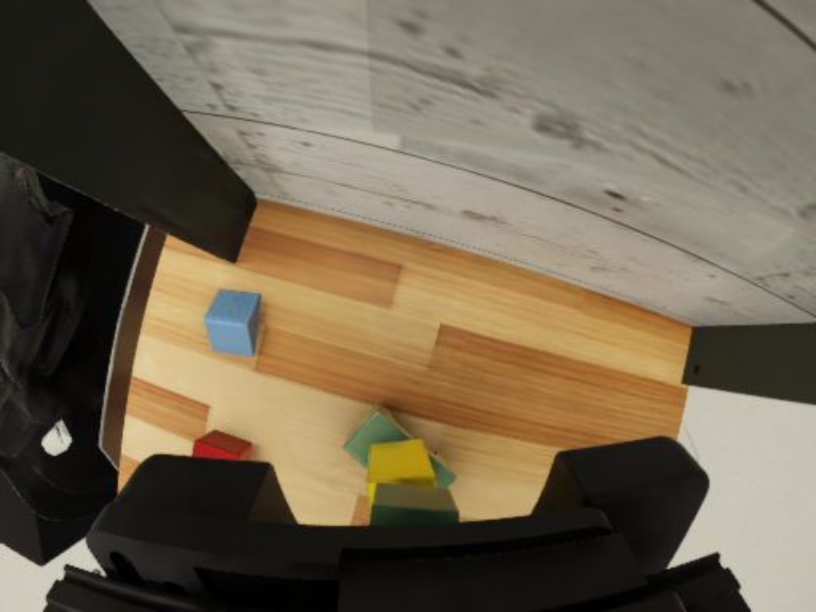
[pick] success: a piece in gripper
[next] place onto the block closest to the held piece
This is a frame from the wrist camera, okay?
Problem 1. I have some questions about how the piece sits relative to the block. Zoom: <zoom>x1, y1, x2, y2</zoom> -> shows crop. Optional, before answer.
<zoom>310, 410, 480, 580</zoom>
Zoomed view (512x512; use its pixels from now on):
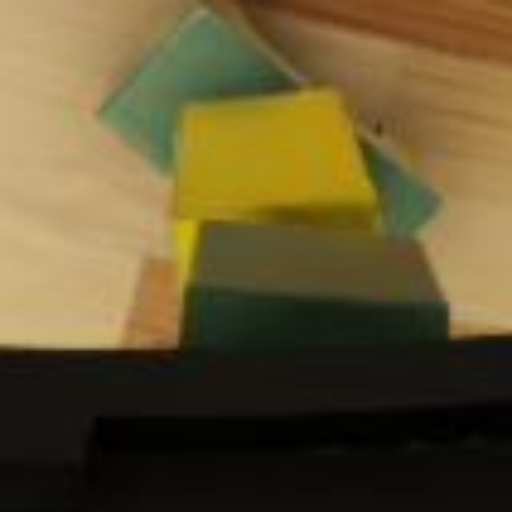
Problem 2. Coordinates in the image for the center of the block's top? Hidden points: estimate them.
(282, 301)
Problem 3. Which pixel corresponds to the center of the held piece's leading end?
(298, 327)
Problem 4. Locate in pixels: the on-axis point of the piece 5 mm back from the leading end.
(299, 340)
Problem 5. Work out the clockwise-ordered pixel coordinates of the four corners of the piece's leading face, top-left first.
(196, 214), (422, 233), (396, 429), (176, 412)
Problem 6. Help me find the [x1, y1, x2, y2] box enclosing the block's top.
[165, 196, 394, 398]
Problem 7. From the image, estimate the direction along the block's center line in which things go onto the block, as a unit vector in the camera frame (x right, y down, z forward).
[-0.05, 0.05, 1.00]
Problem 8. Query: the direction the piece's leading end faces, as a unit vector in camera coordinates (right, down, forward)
[-0.03, 0.14, 0.99]
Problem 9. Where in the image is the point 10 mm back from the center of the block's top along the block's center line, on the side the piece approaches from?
(285, 331)
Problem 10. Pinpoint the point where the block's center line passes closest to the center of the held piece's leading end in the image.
(285, 327)
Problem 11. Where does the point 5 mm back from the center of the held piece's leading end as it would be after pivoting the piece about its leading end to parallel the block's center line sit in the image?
(300, 343)
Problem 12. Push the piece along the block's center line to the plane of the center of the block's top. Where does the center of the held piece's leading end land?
(294, 300)
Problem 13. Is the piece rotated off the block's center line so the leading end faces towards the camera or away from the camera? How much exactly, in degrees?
away, 4.9 degrees
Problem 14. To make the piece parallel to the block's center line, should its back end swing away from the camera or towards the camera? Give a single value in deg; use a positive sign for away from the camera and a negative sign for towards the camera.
4.9
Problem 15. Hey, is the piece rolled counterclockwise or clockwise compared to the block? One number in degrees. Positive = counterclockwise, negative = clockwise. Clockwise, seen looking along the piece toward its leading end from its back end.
-12.0
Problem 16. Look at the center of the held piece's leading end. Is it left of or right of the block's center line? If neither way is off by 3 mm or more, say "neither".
neither
